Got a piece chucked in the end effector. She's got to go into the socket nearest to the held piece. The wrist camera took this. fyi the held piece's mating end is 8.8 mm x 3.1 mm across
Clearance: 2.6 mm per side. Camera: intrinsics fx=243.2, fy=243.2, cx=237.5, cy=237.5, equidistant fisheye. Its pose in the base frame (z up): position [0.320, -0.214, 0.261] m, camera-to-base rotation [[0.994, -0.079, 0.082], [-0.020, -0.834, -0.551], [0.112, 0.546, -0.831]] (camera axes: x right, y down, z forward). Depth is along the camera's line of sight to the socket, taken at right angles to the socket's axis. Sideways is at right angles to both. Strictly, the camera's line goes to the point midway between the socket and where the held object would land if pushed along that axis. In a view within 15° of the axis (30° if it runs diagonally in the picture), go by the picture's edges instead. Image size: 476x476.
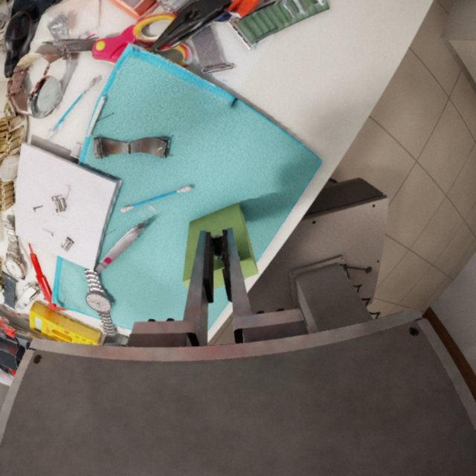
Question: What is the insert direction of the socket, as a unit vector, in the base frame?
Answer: [0.34, -0.94, 0.00]
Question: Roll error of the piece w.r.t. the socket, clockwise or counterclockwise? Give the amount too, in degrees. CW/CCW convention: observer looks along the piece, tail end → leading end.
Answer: Hard to tell from this view: probably between 21 degrees clockwise and 11 degrees counterclockwise. I'd look again from closer, or from another side.
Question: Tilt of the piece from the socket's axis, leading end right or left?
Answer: left
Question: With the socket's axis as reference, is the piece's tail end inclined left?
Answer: no
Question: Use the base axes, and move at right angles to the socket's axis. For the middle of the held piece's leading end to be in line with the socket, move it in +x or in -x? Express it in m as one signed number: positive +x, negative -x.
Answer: 0.0058
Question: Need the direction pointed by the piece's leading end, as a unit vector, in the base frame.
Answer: [0.17, -0.99, 0.00]
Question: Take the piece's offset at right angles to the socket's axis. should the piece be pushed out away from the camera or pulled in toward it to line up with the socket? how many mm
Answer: pulled in toward the camera, 3.2 mm
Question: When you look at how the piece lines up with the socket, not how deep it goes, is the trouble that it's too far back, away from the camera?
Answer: Yes
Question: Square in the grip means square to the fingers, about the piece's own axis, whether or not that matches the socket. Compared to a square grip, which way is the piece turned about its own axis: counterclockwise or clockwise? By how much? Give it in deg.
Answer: Can't tell exactly from this view: probably between 10 degrees clockwise and 22 degrees counterclockwise. I'd look again from closer, or from another side.
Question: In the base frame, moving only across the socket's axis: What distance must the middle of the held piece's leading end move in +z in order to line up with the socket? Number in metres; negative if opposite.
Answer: 0.0019
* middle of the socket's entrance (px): (229, 257)
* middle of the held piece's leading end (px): (220, 257)
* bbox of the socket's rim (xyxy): [220, 250, 239, 263]
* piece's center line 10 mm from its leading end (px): (217, 246)
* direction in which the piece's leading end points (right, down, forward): [0.19, 0.81, 0.56]
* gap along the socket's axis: 0.0015 m
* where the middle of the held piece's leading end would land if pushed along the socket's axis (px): (221, 258)
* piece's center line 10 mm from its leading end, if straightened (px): (215, 247)
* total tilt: 10 degrees
